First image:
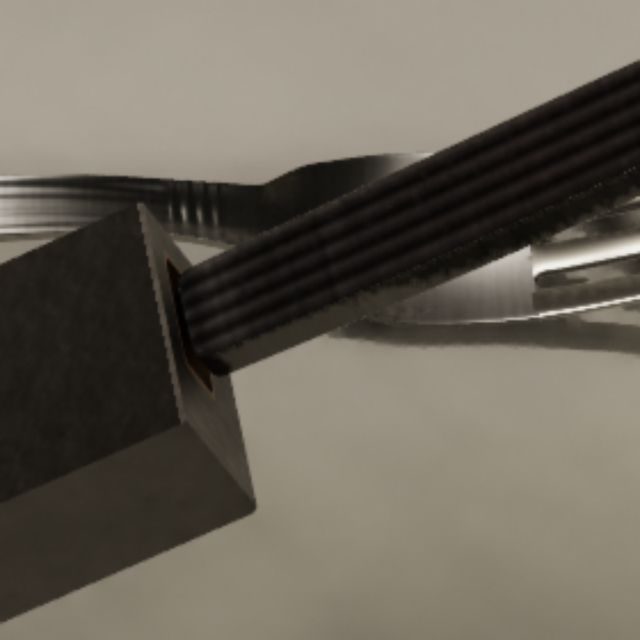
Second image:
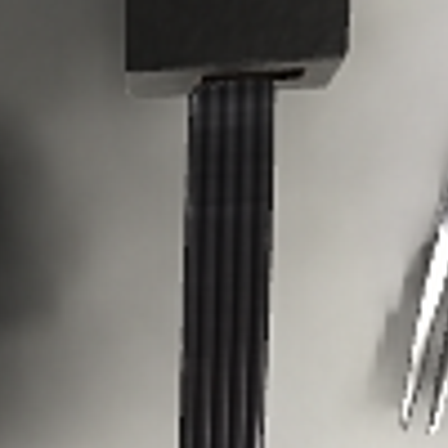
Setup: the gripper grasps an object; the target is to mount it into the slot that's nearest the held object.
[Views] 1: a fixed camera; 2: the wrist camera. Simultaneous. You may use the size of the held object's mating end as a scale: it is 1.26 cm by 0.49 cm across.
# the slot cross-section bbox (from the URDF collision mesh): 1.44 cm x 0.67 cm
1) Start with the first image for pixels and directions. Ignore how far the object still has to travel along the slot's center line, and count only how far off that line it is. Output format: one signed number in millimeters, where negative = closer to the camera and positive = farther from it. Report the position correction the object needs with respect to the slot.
4.0
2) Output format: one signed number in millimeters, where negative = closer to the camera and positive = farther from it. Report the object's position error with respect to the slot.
-4.0
